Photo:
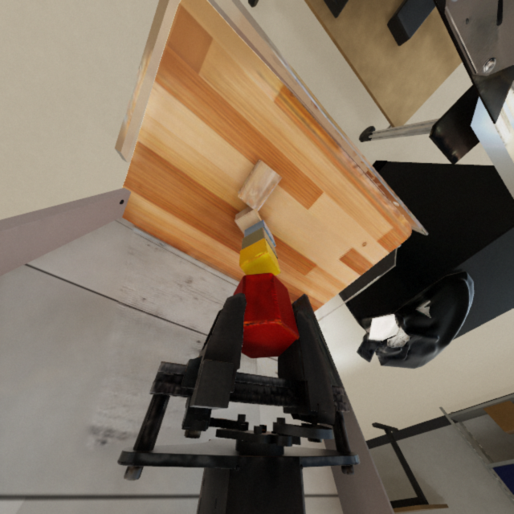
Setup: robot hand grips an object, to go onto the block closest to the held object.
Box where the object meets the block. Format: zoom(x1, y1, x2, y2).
zoom(190, 230, 320, 360)
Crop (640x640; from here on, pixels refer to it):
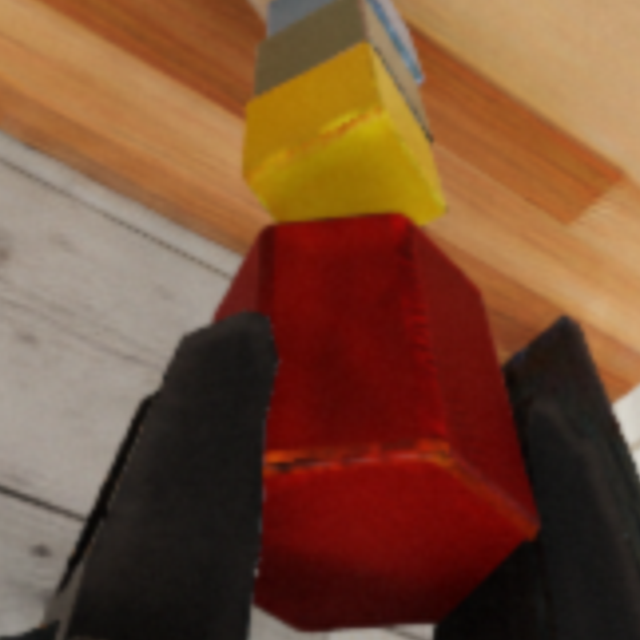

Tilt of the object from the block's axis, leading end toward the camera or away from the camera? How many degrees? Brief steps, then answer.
If it were straight, the object would be seen about 43° from end-on
It's seen about 46° from end-on
Its tail end leans 46 - 43 = 3° away from the camera, so its leading end points toward the camera
=> 3° toward

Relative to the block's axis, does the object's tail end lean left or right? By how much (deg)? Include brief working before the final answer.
Leading end at (346, 304)
30 mm back along its center line: (357, 473)
If it were straight, that would be at (362, 465)
The difference has a component of 6.2 px left
At about 7.77 px/mm, that's 6.2 / 7.77 = 0.8 mm
Its tail end leans asin(0.8 / 30) = 2° that way, so its leading end points right
=> 2° left
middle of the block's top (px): (346, 197)
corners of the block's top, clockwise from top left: (238, 178), (383, 106), (450, 216), (315, 278)
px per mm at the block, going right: 5.4
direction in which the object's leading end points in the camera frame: [-0.03, -0.56, 0.83]
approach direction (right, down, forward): [-0.05, -0.52, 0.86]
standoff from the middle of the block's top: 26.2 mm
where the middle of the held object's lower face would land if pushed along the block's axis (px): (337, 207)
